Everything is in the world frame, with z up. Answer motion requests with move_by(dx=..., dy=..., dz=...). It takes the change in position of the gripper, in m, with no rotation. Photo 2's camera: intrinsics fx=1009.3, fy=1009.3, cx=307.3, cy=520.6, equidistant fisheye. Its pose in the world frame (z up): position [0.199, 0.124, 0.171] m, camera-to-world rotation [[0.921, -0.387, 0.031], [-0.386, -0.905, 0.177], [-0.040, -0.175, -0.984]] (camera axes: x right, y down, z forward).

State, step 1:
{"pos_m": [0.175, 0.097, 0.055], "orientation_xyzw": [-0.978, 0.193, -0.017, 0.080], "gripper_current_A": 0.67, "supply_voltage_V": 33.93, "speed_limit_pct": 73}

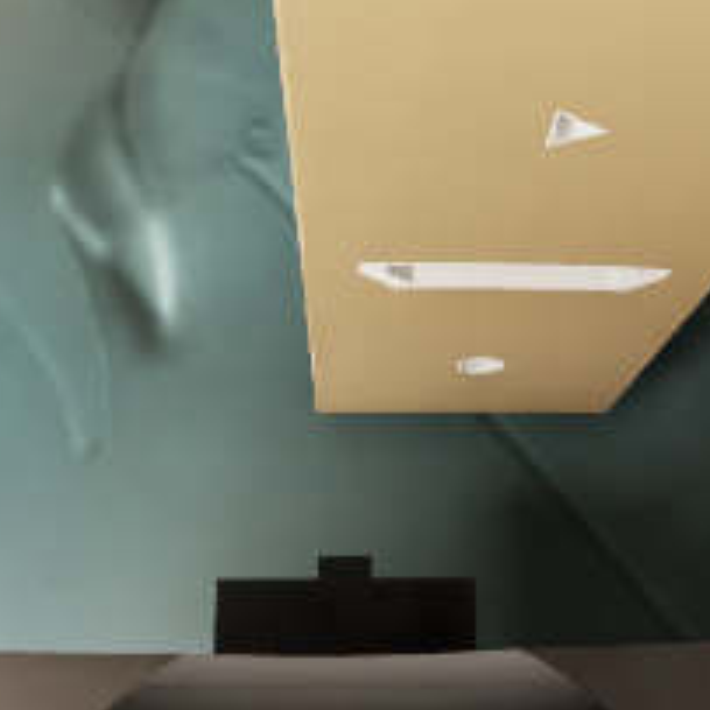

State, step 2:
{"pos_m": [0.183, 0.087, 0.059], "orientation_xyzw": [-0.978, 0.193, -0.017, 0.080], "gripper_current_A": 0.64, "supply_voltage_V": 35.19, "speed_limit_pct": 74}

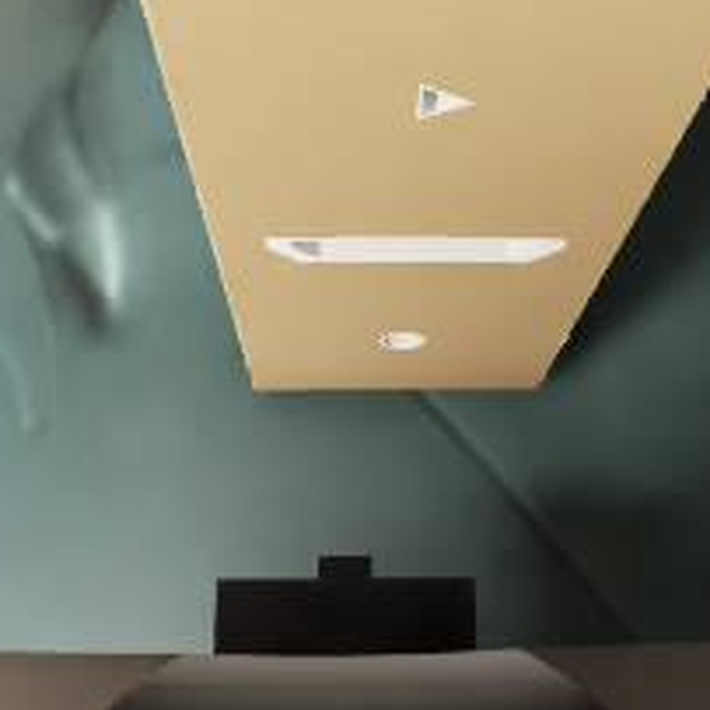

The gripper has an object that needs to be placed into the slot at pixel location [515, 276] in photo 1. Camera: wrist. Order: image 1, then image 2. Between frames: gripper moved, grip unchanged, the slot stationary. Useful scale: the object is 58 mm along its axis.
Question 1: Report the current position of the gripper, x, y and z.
[0.183, 0.087, 0.059]
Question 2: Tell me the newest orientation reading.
[-0.978, 0.193, -0.017, 0.080]
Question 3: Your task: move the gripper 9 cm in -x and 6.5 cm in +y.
move_by(dx=-0.090, dy=0.065, dz=0.000)
